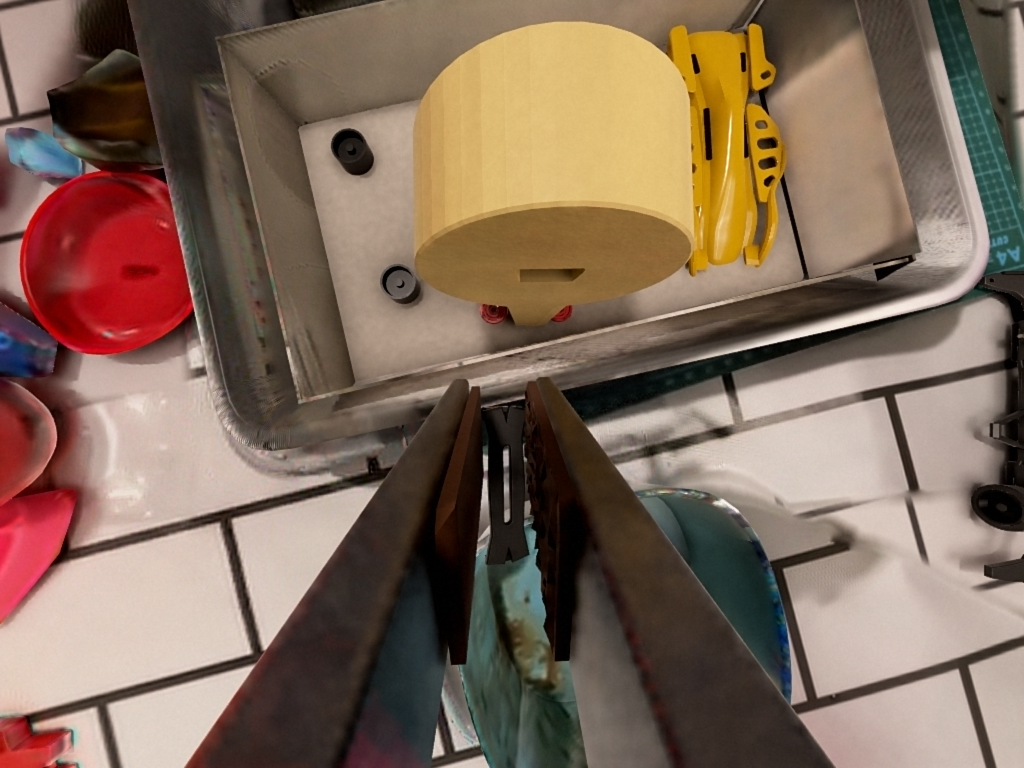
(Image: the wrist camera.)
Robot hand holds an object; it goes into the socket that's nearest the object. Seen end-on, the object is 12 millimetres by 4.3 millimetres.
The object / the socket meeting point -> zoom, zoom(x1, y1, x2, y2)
zoom(380, 130, 790, 540)
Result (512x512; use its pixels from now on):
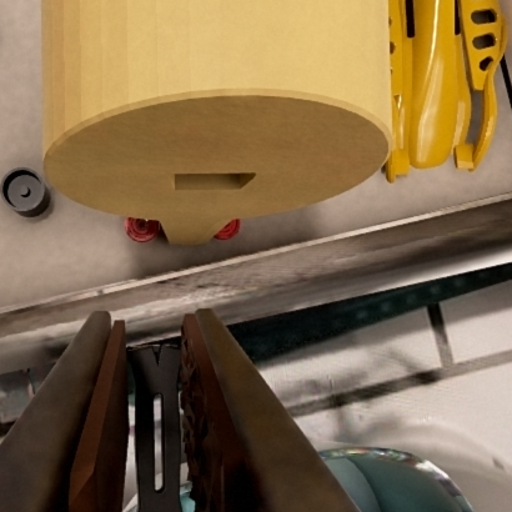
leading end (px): (153, 344)
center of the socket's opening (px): (210, 182)
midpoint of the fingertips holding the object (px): (154, 373)
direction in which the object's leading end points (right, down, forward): [-0.02, -1.00, 0.00]
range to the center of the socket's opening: 9.6 cm
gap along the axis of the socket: 34.6 mm
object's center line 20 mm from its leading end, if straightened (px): (155, 441)
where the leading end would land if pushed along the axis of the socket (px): (150, 179)
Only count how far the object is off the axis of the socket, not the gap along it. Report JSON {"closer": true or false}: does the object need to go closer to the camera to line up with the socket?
{"closer": false}
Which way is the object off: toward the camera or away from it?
Toward the camera, 3.0 mm.
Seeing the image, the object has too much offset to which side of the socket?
The left
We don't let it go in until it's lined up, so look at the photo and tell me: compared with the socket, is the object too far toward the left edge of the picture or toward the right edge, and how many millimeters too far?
Toward the left edge, 12.6 mm
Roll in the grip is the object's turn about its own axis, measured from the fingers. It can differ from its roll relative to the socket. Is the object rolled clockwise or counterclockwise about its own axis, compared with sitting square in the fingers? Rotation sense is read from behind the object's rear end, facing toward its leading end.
clockwise
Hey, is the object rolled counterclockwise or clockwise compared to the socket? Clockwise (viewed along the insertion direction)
clockwise
